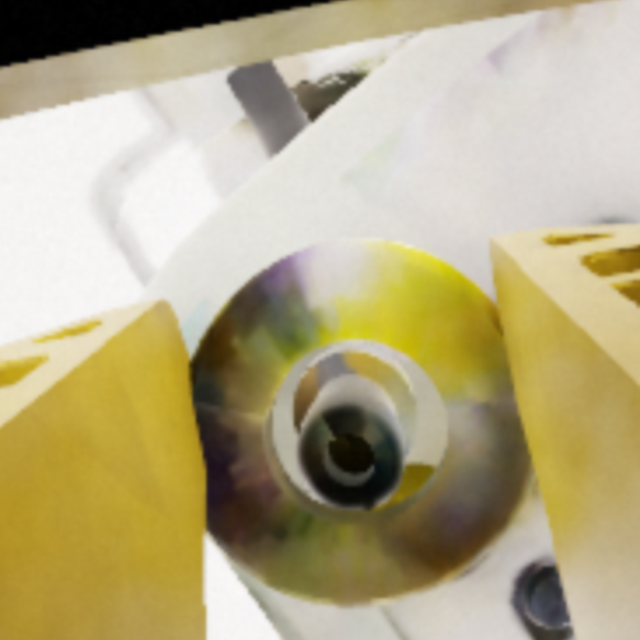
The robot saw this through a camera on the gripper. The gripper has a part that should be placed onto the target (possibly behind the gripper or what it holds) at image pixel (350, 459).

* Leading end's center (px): (355, 422)
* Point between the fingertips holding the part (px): (340, 325)
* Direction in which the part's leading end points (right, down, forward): [0.05, -0.16, 0.99]
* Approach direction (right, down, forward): [0.03, -0.14, 0.99]
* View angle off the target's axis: 12°
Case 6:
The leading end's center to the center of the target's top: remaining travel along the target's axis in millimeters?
Unclear from nearly end-on: probably 0 to 11 mm. A side view would help.
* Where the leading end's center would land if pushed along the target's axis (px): (356, 418)
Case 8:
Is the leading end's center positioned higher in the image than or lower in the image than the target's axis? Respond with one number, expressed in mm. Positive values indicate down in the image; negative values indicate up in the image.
-4.3
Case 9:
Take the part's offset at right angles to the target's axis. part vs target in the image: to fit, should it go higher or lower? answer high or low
low
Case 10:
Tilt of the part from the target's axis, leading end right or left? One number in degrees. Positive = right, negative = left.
1
